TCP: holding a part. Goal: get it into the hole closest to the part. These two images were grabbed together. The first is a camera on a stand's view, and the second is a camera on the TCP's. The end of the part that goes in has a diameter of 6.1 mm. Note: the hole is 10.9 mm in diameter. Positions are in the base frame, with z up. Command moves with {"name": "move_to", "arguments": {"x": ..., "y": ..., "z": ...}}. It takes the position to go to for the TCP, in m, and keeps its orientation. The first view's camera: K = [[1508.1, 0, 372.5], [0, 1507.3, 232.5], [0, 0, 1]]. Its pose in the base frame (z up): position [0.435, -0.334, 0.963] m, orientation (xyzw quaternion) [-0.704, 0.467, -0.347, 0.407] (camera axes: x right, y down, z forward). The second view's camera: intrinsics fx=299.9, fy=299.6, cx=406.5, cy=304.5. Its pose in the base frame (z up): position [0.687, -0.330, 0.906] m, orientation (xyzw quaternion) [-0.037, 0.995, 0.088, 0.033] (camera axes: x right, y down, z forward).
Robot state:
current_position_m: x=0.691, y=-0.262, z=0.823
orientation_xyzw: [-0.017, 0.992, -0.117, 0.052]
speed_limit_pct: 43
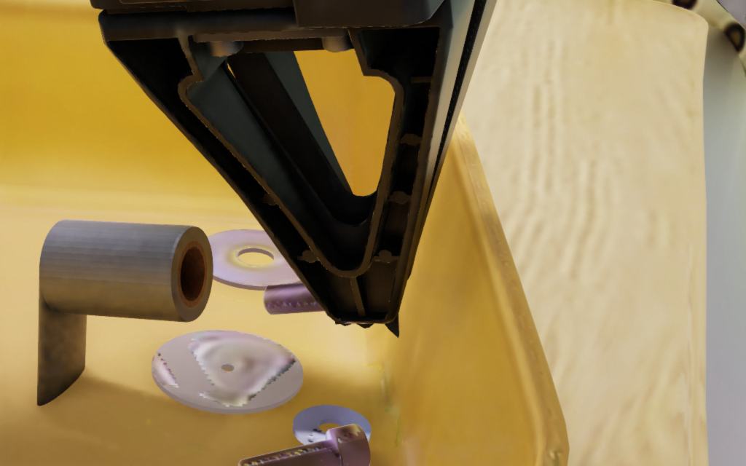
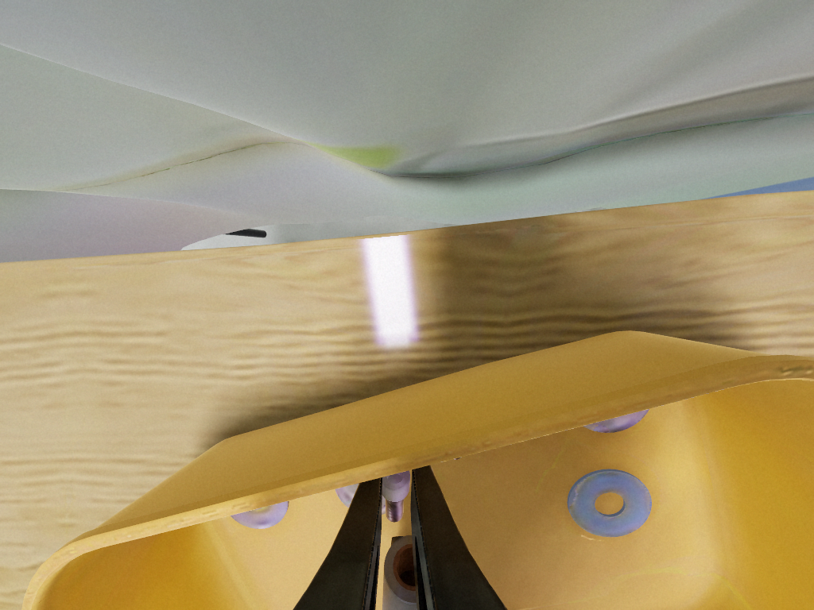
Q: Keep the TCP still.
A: {"name": "move_to", "arguments": {"x": 0.691, "y": -0.262, "z": 0.823}}
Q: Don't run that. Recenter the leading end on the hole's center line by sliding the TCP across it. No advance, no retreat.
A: {"name": "move_to", "arguments": {"x": 0.683, "y": -0.260, "z": 0.831}}
